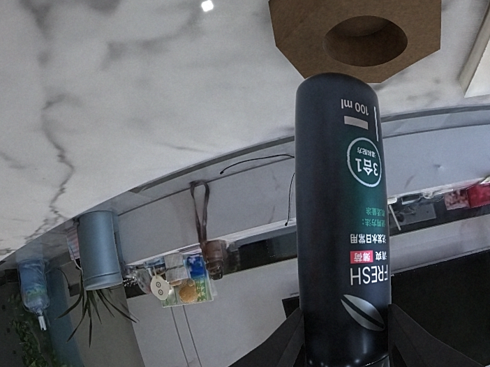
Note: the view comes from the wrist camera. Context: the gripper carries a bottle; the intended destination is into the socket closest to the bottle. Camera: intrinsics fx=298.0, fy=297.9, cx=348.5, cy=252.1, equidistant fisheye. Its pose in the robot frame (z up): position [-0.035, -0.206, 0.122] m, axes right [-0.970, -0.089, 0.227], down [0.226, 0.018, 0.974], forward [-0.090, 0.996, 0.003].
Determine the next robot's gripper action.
Tilt the bottle's back end 10 degrees to the right and 2 degrees away from the viewer, pivoting on its leading end. Shift the bottle 18.6 mm to the right. Then slide it straight in.
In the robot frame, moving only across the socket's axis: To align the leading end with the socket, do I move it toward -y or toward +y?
-y
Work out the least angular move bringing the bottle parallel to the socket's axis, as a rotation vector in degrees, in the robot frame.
[1, -11, 0]
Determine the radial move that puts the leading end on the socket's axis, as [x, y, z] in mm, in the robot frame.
[-17.5, -6.2, 0.0]
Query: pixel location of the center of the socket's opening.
(367, 43)
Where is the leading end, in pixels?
(337, 89)
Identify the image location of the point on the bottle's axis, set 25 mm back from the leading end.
(339, 140)
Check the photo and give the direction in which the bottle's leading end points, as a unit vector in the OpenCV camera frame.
[-0.04, -1.00, 0.00]
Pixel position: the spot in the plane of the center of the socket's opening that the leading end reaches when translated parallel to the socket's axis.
(328, 56)
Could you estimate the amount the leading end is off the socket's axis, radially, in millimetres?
18.6
